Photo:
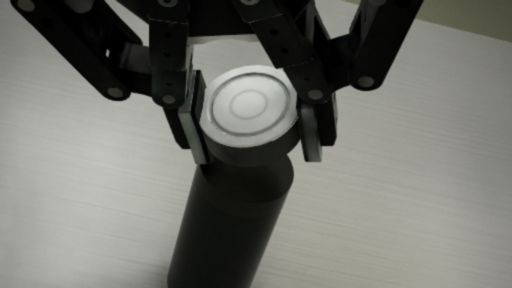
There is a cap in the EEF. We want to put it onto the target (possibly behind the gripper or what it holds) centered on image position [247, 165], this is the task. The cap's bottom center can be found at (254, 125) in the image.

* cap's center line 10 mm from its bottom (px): (249, 109)
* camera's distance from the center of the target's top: 33.3 cm
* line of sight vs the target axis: 44 degrees
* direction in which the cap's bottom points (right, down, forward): [0.16, 0.61, 0.77]
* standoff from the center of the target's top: 24.1 mm
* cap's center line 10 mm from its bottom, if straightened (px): (260, 107)
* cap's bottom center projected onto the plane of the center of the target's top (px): (240, 165)
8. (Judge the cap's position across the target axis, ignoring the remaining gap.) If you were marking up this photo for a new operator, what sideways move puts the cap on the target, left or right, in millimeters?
Right, 2.4 mm
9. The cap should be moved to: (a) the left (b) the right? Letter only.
b
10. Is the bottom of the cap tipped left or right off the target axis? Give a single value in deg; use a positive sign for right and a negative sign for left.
21
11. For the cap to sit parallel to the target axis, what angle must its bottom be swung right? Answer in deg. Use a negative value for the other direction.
-21
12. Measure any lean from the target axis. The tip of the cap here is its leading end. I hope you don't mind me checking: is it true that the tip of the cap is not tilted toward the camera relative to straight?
Yes
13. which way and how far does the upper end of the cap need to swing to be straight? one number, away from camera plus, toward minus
+11°
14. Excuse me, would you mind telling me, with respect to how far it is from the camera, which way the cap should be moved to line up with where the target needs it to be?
Farther from the camera
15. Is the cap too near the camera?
Yes
